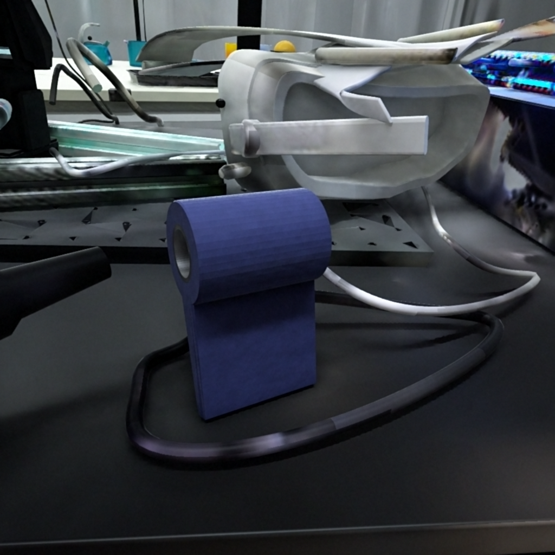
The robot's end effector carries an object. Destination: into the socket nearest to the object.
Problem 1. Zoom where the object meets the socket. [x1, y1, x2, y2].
[0, 100, 280, 380]
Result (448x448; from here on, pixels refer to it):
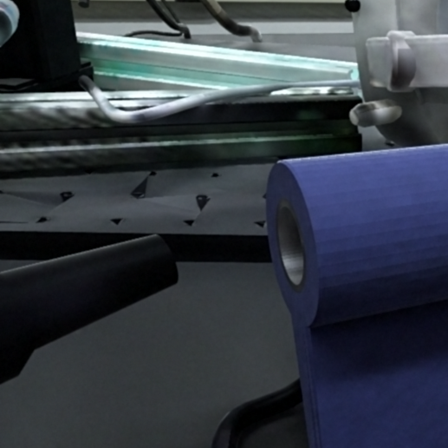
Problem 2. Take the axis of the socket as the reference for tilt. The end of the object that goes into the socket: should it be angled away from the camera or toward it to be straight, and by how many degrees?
Toward the camera, 11°
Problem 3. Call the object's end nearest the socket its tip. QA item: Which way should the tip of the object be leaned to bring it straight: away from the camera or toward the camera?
The tip should be leaned 11° toward the camera.
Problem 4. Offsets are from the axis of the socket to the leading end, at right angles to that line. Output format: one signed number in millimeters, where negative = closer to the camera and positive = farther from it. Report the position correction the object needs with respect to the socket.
-3.0
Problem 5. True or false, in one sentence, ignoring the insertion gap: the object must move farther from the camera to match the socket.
False, it must not move farther from the camera.
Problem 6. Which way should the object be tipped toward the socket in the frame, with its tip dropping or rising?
dropping
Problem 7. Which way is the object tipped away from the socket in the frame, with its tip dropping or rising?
rising
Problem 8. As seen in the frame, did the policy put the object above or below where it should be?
Above
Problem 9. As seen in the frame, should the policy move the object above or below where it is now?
Below
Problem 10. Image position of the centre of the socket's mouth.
(290, 245)
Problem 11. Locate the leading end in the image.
(165, 259)
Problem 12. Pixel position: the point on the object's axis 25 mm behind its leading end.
(24, 311)
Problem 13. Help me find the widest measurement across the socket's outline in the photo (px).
79 px
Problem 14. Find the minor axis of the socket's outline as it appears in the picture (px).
22 px
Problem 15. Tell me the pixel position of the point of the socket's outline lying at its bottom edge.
(296, 284)
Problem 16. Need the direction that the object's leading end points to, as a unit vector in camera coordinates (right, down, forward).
[0.72, -0.37, 0.59]
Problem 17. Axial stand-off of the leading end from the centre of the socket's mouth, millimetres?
23.2 mm
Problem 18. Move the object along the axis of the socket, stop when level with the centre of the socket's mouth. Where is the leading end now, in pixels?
(285, 241)
